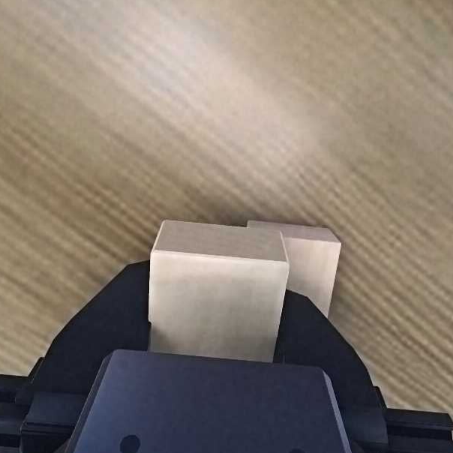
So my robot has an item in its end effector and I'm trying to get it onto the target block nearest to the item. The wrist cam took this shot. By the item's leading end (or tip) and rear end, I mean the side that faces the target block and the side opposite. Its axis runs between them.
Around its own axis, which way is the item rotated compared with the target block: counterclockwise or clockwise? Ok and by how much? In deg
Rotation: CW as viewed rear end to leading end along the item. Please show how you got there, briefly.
Across its leading end, its midline runs from (157, 321) to (265, 329)
Matched to the target block, that would run from (157, 319) to (265, 331)
So it's rolled about 1° counterclockwise
Answer: 1° counterclockwise
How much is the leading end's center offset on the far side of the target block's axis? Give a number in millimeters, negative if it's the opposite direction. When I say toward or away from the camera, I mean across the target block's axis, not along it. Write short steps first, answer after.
Leading end at (211, 325), target block at (283, 323)
Gap along the axis ≈ 22.0 mm
Pushed straight on, it lands at (212, 285)
Its miss has a component of 48.8 px to the near side
Scale that way ≈ 2.78 px/mm
Offset = 48.8 / 2.78 = 17.6 mm
Answer: -17.6
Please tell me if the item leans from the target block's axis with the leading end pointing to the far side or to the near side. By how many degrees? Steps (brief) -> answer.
If it were straight, the item would be seen about 33° from end-on
It's seen about 41° from end-on
Its rear end leans 41 - 33 = 8° to the far side, so its leading end points to the near side
Answer: 8° to the near side
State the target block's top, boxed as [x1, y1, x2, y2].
[227, 232, 343, 405]
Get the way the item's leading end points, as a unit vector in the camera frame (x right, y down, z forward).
[0.00, -0.34, 0.94]
